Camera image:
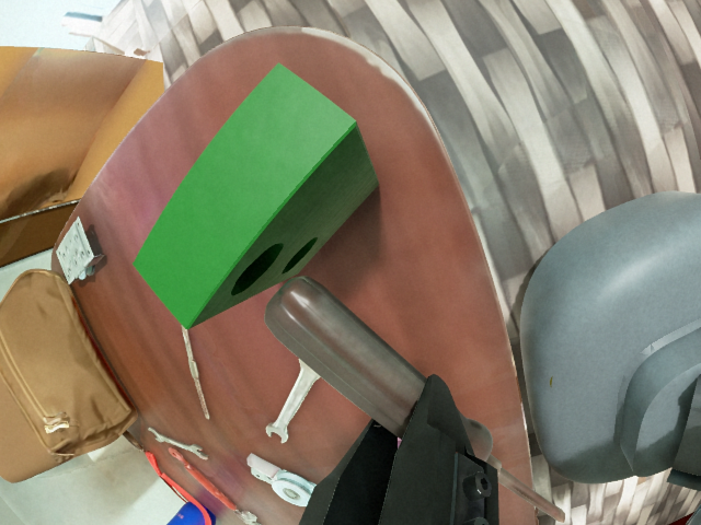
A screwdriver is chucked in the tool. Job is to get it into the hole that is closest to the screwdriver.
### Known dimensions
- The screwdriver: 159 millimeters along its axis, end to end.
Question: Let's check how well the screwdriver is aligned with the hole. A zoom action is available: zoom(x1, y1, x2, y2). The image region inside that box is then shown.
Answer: zoom(160, 215, 470, 525)
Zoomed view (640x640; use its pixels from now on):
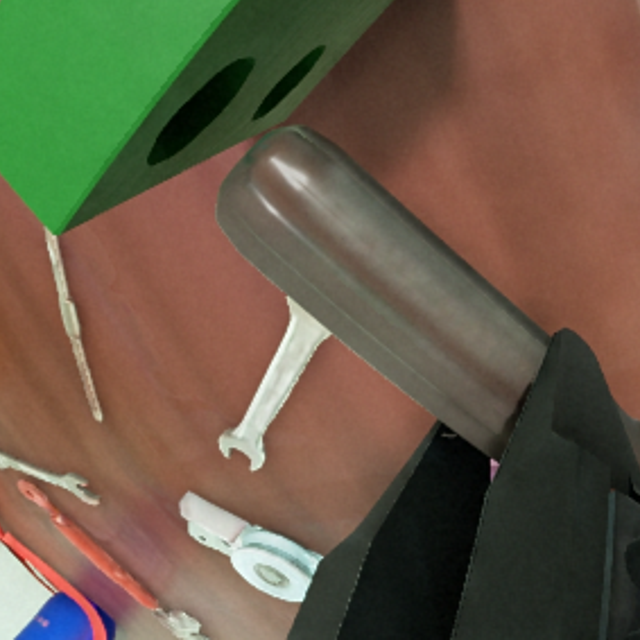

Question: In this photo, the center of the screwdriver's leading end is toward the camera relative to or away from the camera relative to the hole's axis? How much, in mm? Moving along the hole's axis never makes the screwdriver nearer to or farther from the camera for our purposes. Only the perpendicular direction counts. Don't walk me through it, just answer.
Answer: 0 mm

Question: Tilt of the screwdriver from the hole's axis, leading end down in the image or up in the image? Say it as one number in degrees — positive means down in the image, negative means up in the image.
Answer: 1

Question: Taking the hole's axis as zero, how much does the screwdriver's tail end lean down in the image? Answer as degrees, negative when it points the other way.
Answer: -1
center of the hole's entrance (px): (201, 111)
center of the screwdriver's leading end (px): (246, 158)
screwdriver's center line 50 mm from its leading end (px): (505, 385)
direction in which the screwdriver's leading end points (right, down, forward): [-0.74, -0.67, 0.03]
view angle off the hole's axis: 78°
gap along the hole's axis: 9 mm
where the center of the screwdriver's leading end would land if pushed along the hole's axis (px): (199, 112)
